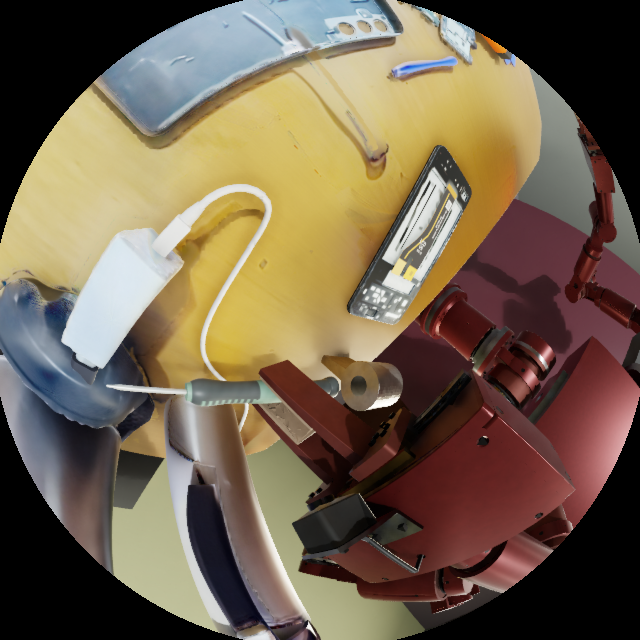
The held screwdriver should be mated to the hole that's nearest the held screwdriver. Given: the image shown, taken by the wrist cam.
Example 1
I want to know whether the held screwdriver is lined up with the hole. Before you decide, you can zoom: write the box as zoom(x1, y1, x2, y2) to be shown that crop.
zoom(290, 340, 390, 440)
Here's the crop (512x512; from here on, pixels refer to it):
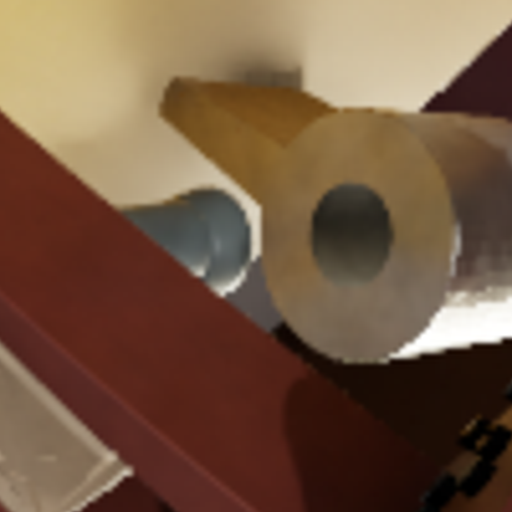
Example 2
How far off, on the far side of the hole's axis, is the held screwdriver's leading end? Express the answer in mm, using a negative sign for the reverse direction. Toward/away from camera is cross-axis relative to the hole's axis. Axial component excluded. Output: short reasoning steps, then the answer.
Leading end at [222, 239], hole at [350, 235]
Gap along the axis ≈ 26.6 mm
Pushed straight in, it lands at [349, 235]
Its miss has a component of 1.0 px away from the camera
Scale that way ≈ 5.02 px/mm
Offset = 1.0 / 5.02 = 0.2 mm
=> 0.2
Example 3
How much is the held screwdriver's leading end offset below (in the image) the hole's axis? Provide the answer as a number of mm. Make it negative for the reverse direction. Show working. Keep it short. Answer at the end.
Leading end at [222, 239], hole at [350, 235]
Gap along the axis ≈ 26.6 mm
Pushed straight in, it lands at [349, 235]
Its miss has a component of 0.3 px down in the image
Scale that way ≈ 6.5 px/mm
Offset = 0.3 / 6.5 = 0.0 mm
=> 0.0
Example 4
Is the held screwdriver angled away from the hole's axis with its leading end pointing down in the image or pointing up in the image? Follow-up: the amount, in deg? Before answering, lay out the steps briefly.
Leading end at [222, 239]
10 mm back along its center line: [169, 244]
If it were straight, that would be at [166, 240]
The difference has a component of 4.0 px down in the image
At about 7.59 px/mm, that's 4.0 / 7.59 = 0.5 mm
Its rear end leans asin(0.5 / 10) = 3° that way, so its leading end points up in the image
=> 3° up
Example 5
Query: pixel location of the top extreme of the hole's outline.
[348, 181]
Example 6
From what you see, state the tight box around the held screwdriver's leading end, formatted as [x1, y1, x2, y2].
[186, 190, 260, 288]
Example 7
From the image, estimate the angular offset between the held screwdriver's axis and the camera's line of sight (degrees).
43
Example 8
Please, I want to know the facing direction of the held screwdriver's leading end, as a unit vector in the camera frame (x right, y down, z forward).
[0.72, 0.14, 0.68]
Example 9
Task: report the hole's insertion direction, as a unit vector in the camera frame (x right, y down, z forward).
[0.76, 0.18, 0.62]
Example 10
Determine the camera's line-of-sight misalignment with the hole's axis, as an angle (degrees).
40
